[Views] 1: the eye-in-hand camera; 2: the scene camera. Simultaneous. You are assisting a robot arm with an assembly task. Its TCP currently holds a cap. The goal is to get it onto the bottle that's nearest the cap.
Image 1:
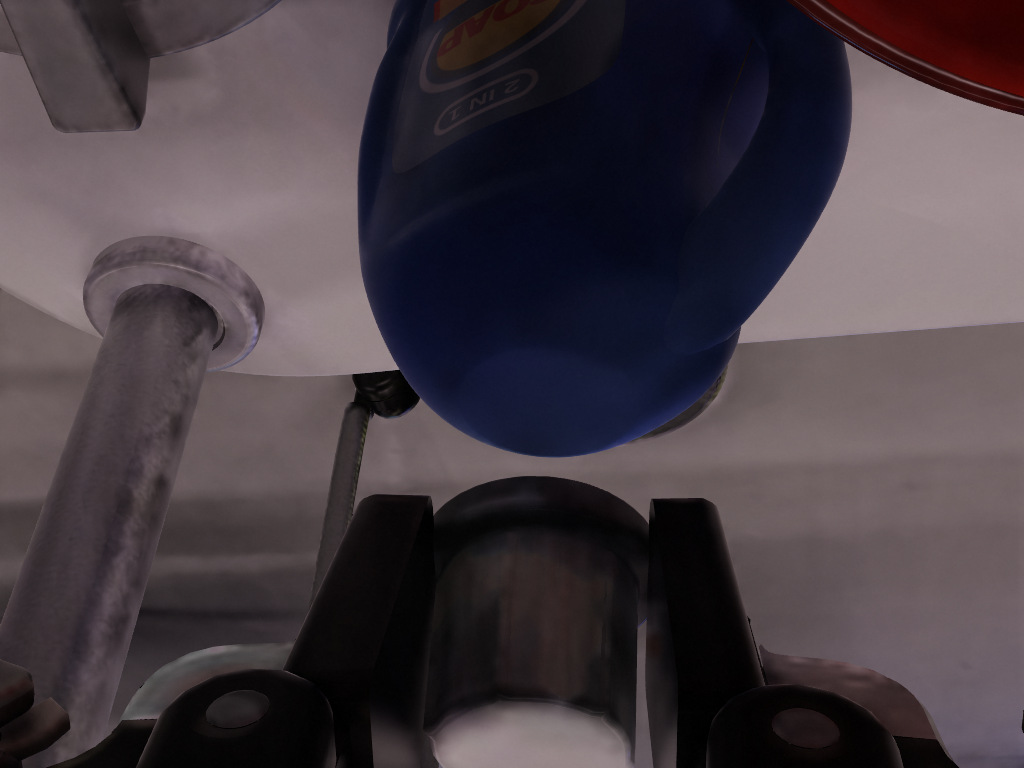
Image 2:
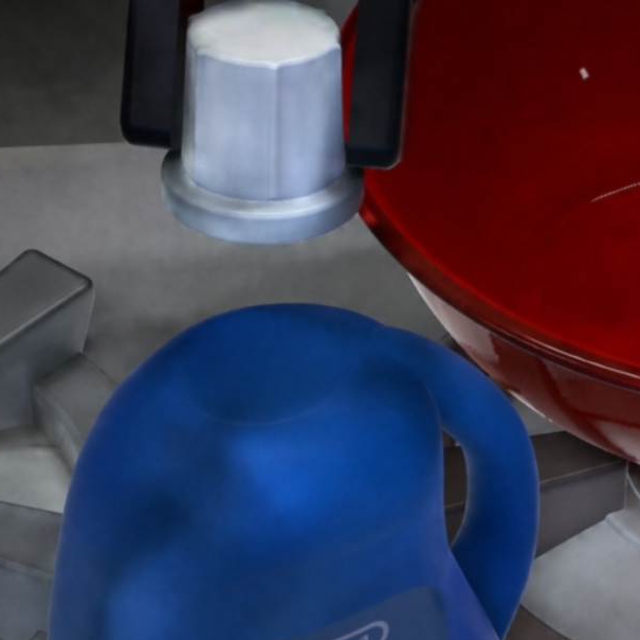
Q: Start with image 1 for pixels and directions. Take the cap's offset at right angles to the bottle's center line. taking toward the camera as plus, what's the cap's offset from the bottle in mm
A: +5.3 mm

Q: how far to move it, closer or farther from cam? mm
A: farther, 5.3 mm

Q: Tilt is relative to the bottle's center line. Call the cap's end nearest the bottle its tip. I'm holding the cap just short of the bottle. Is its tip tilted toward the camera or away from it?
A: Away from the camera.

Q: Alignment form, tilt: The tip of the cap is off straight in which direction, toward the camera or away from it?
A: The tip is off straight by 8.9° away from the camera.

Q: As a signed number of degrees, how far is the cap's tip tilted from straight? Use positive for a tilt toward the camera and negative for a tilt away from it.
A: -8.9°
